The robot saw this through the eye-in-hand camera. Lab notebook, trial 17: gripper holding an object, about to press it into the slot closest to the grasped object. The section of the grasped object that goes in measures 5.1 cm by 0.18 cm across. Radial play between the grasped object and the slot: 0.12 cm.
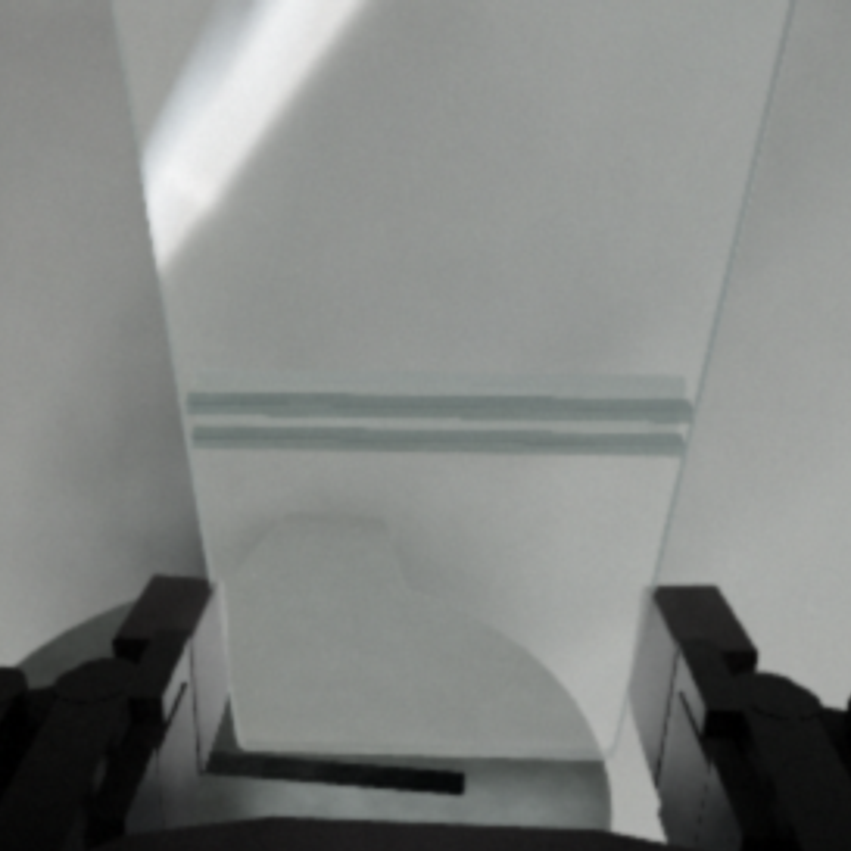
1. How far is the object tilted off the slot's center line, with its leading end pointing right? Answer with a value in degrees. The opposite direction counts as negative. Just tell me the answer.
1.2
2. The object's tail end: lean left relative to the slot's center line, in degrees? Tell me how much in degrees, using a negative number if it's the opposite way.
1.2
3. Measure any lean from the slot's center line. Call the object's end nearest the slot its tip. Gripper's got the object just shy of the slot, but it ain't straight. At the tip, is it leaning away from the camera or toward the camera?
Away
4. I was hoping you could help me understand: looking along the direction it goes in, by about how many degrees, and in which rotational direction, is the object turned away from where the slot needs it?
3.6° counterclockwise
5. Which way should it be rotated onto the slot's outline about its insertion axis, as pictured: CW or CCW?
CW
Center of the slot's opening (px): (269, 767)
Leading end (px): (424, 751)
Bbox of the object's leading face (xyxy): [240, 741, 611, 762]
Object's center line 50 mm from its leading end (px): (434, 454)
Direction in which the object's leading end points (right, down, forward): [0.01, 0.70, 0.72]
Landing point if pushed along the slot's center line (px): (424, 764)
